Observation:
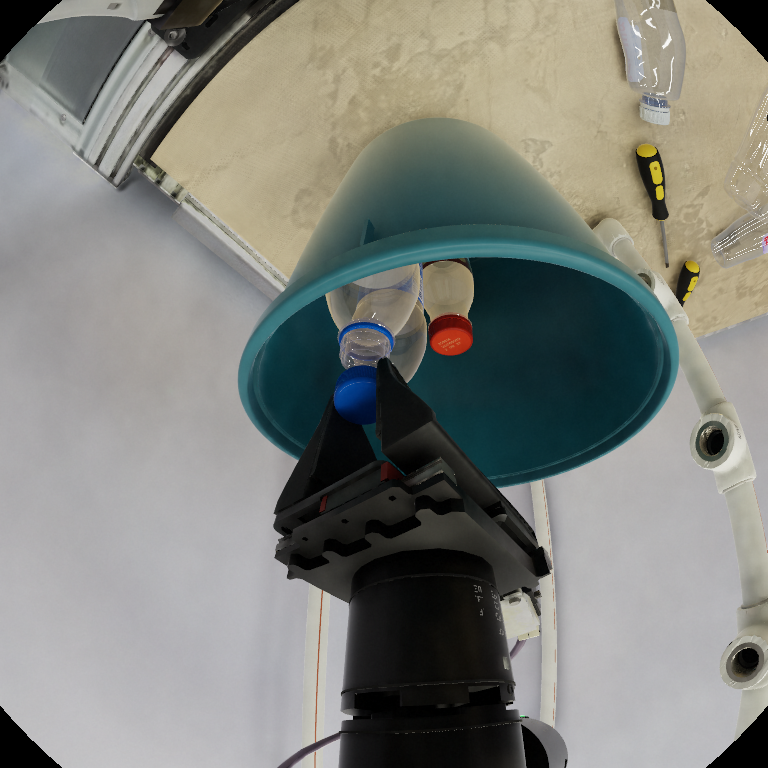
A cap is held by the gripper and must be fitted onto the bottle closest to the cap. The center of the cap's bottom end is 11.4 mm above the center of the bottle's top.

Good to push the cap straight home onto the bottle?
No. Swing the cap's rear end 23 degrees away from the camera, pivoting on its leading end. Move the cap 1.4 mm left and 8.4 mm toward the camera. Then slide it straight on.
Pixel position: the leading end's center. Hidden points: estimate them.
(363, 389)
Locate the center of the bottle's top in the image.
(363, 362)
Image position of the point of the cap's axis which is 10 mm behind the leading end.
(363, 400)
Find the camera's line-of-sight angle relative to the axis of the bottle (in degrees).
54 degrees
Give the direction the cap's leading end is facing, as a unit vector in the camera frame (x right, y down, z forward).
[0.00, -0.56, 0.83]
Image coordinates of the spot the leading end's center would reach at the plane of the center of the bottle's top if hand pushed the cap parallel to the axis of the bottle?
(365, 371)
